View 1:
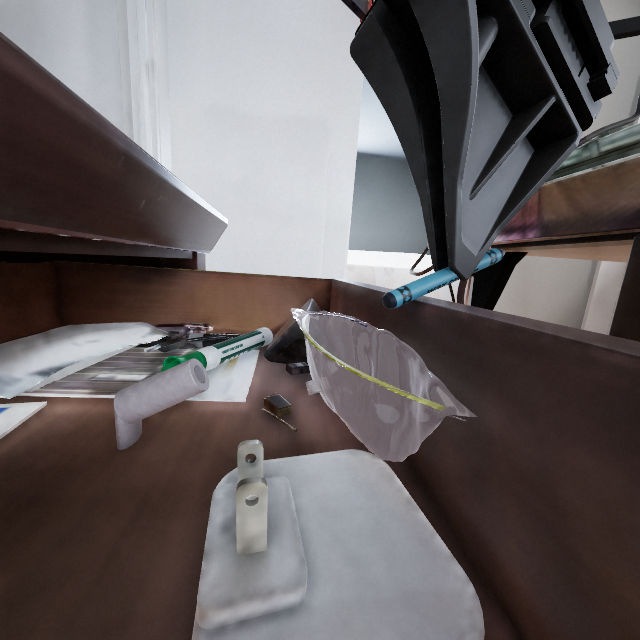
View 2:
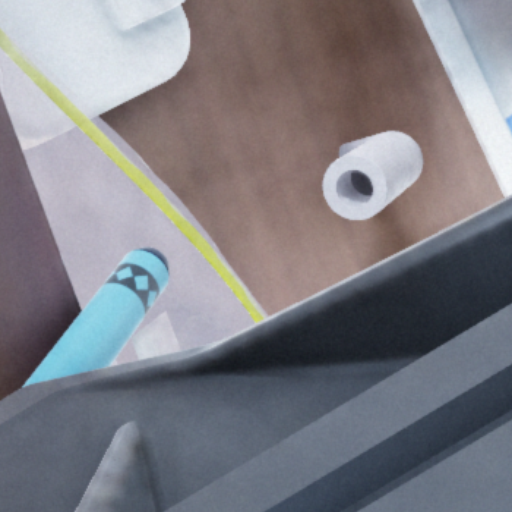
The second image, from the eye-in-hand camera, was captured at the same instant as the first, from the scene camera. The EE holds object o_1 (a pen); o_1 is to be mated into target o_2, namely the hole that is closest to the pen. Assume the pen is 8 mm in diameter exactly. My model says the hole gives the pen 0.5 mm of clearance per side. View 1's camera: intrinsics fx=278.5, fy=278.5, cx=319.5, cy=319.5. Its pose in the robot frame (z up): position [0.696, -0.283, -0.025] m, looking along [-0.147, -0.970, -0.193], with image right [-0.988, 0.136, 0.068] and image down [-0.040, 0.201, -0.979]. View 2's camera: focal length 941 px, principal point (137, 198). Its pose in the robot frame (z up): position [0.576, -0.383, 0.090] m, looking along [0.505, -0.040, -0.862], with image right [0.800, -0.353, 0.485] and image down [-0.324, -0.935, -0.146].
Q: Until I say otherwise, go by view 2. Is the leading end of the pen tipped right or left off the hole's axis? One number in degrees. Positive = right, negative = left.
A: -2

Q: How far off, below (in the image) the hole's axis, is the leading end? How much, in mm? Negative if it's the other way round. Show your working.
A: Leading end at (153, 260), hole at (354, 188)
Gap along the axis ≈ 88.6 mm
Pushed straight in, it lands at (332, 156)
Its miss has a component of 29.4 px up in the image
Scale that way ≈ 4.12 px/mm
Offset = 29.4 / 4.12 = 7.1 mm
Final answer: -7.1

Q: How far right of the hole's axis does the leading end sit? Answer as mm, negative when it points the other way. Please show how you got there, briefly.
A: Leading end at (153, 260), hole at (354, 188)
Gap along the axis ≈ 88.6 mm
Pushed straight in, it lands at (332, 156)
Its miss has a component of 24.2 px left
Scale that way ≈ 4.13 px/mm
Offset = 24.2 / 4.13 = 5.9 mm
Final answer: -5.9

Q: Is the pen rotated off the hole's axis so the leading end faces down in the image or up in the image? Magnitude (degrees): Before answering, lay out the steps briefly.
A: Leading end at (153, 260)
20 mm back along its center line: (94, 340)
If it were straight, that would be at (85, 299)
The difference has a component of 42.3 px down in the image
At about 6.59 px/mm, that's 42.3 / 6.59 = 6.4 mm
Its tail end leans asin(6.4 / 20) = 19° that way, so its leading end points up in the image
Final answer: Up, 19°
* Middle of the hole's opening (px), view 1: (200, 374)
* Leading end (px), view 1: (385, 302)
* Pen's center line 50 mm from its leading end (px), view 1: (462, 269)
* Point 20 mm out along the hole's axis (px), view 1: (240, 356)
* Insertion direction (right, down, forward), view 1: [-0.91, 0.41, -0.04]
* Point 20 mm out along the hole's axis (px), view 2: (326, 207)
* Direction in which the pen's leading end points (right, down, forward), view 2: [0.44, -0.53, 0.73]
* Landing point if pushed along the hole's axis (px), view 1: (196, 387)
